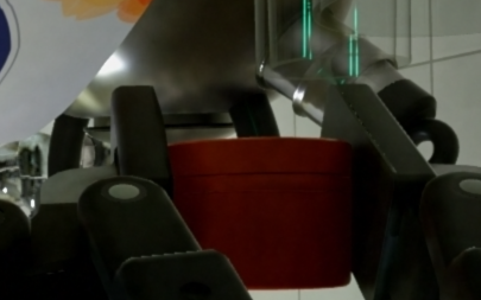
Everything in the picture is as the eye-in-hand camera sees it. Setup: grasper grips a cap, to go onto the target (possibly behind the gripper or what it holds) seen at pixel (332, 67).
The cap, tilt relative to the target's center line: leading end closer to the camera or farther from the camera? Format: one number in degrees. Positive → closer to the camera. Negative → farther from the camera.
-0.2
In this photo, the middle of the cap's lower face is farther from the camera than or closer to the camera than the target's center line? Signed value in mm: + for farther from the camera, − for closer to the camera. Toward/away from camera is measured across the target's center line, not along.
-17
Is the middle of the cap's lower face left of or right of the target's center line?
left
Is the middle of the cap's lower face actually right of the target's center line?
no
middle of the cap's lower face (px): (249, 147)
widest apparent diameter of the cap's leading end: 200 px
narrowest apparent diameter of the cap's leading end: 18 px
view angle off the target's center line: 80.6 deg
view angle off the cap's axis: 84.7 deg
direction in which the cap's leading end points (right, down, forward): [-0.01, -1.00, -0.01]
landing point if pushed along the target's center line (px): (247, 55)
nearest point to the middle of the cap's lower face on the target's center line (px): (333, 152)
